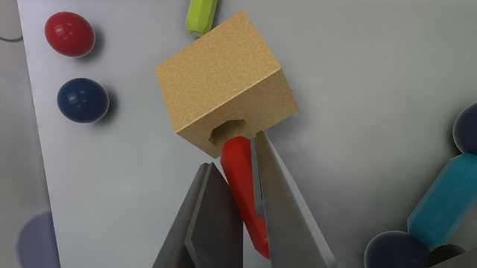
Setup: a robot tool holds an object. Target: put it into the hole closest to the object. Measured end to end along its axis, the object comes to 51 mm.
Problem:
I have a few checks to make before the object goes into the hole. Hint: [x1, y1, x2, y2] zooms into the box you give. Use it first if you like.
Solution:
[170, 100, 290, 220]
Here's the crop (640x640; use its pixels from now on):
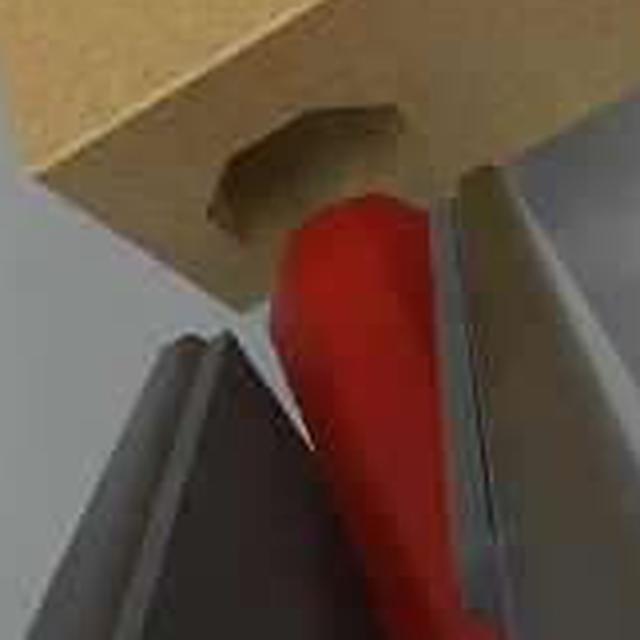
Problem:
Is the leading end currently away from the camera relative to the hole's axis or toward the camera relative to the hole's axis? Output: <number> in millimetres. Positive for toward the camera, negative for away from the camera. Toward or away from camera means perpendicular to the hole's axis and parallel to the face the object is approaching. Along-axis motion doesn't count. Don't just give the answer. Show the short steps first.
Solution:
Leading end at (343, 229), hole at (318, 178)
Gap along the axis ≈ 3.3 mm
Pushed straight in, it lands at (329, 199)
Its miss has a component of 23.8 px away from the camera
Scale that way ≈ 6.15 px/mm
Offset = 23.8 / 6.15 = 3.9 mm
=> -3.9
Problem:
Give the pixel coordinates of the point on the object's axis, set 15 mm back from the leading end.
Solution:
(412, 383)
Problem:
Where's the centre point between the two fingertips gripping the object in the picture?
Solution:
(408, 391)
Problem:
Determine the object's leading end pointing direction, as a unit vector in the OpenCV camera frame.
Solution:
[-0.37, -0.80, 0.46]
